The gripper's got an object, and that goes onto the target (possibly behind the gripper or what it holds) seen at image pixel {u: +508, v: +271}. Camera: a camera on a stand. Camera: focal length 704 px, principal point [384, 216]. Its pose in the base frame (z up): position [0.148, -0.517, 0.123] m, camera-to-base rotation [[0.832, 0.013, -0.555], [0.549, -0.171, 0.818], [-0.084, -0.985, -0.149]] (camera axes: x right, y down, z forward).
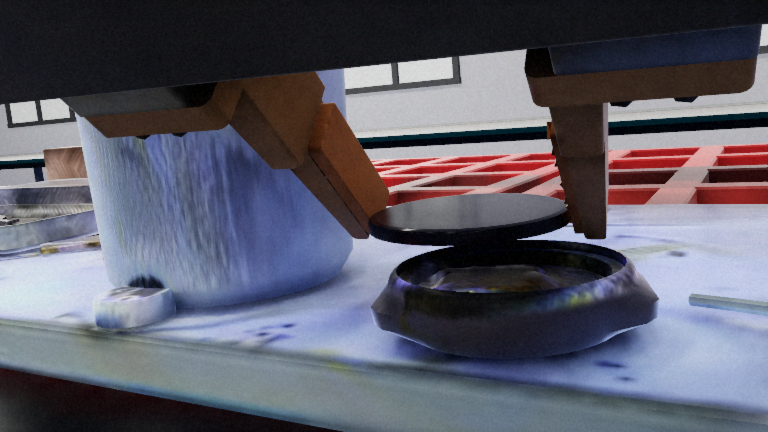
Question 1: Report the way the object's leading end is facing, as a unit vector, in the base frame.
[-0.01, 0.03, -1.00]

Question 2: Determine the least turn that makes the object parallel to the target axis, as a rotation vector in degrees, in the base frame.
[-1, -1, 0]

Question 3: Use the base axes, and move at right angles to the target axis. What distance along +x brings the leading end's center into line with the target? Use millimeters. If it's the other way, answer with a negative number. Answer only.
14

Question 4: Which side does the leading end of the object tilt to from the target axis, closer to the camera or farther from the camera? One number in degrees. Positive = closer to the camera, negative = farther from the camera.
-2

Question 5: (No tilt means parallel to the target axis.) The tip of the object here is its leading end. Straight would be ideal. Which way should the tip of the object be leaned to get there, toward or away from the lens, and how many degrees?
Toward the lens, 2°

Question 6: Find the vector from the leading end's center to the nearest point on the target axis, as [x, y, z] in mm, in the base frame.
[13.5, -10.1, 0.0]

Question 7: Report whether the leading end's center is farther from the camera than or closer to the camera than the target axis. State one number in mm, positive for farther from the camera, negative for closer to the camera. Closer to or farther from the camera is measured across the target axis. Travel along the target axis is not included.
15
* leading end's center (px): [468, 222]
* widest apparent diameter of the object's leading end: 203 px
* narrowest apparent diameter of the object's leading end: 40 px
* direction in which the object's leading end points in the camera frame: [0.09, 0.98, 0.18]
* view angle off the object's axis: 79°
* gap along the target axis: 8 mm
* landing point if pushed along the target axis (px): [470, 257]
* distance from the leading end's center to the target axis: 17 mm
